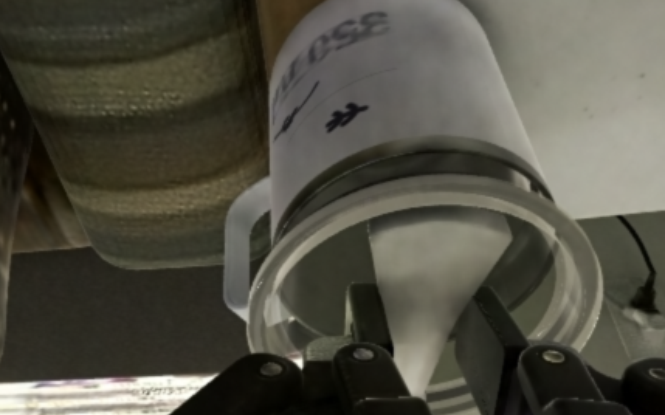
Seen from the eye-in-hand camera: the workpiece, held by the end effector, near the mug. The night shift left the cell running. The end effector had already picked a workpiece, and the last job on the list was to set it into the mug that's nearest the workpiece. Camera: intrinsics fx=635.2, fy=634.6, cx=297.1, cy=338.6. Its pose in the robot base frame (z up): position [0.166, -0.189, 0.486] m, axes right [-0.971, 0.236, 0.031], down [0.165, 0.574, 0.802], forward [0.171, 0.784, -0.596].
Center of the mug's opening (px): (413, 267)
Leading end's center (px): (414, 303)
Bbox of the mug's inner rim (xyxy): [276, 153, 555, 348]
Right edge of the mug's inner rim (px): (556, 238)
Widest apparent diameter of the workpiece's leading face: 319 px
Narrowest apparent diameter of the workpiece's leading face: 221 px
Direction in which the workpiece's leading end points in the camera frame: [0.00, -0.75, 0.67]
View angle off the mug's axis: 48 deg
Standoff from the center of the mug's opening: 0.025 m
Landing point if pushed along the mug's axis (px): (402, 238)
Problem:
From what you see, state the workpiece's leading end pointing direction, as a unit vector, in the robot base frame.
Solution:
[-0.01, 0.10, -1.00]
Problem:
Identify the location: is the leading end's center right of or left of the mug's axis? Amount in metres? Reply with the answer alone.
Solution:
Left, 0.002 m
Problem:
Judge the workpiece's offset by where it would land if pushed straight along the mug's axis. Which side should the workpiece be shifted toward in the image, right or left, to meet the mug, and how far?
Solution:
Right, 2 mm
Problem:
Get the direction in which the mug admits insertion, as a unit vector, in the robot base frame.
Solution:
[0.00, 0.00, -1.00]
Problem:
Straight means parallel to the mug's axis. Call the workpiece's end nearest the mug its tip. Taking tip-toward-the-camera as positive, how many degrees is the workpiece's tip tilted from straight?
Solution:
-5 degrees
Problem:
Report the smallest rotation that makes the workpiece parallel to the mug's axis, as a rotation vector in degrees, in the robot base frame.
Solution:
[-5, 0, 0]
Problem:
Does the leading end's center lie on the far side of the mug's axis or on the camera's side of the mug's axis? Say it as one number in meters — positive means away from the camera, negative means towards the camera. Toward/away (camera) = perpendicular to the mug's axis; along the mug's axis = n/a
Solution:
-0.014
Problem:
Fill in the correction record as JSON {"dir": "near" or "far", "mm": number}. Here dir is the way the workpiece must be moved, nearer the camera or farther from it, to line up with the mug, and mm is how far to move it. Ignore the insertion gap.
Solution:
{"dir": "far", "mm": 14}
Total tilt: 5 deg
